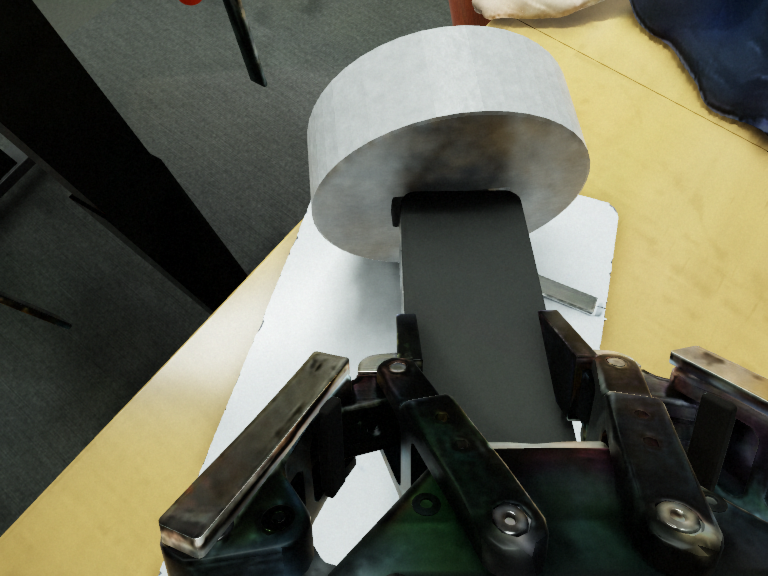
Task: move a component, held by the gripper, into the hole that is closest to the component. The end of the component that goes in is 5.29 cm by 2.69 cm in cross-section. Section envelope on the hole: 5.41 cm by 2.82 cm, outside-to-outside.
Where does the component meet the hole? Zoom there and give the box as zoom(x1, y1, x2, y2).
zoom(300, 110, 710, 520)
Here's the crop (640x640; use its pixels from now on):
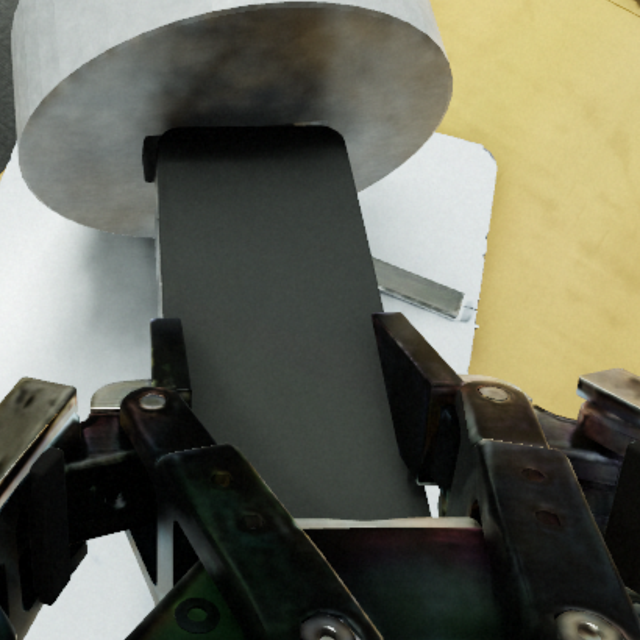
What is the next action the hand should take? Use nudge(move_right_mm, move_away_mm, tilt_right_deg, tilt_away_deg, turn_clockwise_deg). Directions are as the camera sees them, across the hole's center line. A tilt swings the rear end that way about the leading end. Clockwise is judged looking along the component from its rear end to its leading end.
nudge(-3.6, 5.6, 3, 13, 0)
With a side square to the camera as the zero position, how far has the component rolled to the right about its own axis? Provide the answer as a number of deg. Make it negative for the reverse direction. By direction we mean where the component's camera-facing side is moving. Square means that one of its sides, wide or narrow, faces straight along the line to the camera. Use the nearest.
+12
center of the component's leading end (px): [243, 155]
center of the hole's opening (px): [230, 153]
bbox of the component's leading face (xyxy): [162, 122, 332, 185]
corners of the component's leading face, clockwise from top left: [165, 125], [332, 122], [313, 183], [162, 185]
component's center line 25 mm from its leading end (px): [251, 224]
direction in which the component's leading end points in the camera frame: [-0.01, -0.85, 0.53]
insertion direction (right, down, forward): [-0.11, -0.93, 0.35]
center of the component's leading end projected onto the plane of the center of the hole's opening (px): [240, 141]
